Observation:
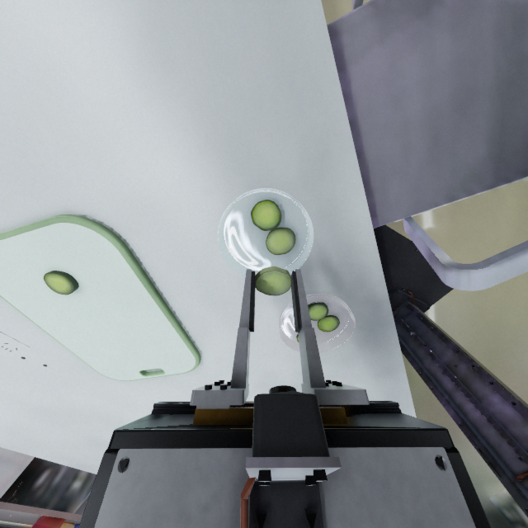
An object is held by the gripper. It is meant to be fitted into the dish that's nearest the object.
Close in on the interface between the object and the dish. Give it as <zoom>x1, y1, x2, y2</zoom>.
<zoom>170, 160, 360, 350</zoom>
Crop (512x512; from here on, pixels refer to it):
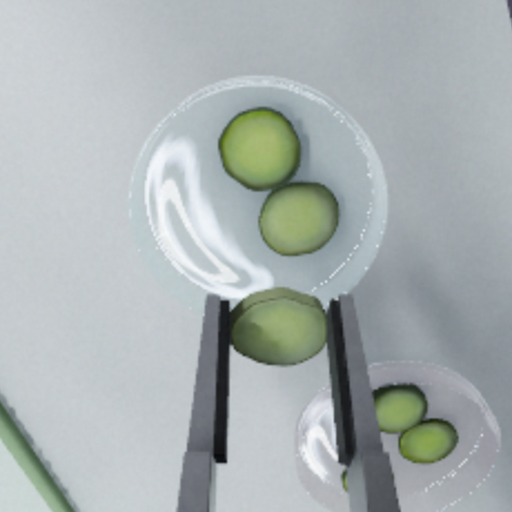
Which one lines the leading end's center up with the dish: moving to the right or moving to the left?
Left
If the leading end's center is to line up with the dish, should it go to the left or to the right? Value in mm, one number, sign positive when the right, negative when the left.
-5.3
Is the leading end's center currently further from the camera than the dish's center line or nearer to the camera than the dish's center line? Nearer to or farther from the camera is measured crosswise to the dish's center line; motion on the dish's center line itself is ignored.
Further
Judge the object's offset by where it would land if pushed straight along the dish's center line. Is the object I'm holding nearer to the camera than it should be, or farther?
It's farther than it should be.
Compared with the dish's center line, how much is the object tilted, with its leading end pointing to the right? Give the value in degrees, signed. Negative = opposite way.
-0.2
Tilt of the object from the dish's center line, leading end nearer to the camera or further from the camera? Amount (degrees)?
Nearer, 9.6°
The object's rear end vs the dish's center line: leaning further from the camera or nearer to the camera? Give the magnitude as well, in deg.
Further, 9.6°
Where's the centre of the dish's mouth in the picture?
(257,220)
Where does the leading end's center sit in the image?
(276,322)
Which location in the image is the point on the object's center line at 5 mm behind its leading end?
(277,333)
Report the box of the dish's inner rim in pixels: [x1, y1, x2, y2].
[132, 85, 382, 324]
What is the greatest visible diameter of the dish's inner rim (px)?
251 px
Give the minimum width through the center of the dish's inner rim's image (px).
237 px
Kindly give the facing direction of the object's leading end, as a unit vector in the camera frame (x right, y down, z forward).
[-0.01, -0.62, 0.79]
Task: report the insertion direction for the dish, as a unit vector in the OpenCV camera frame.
[0.01, -0.48, 0.88]
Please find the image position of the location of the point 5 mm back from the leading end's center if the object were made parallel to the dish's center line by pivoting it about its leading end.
(277,331)
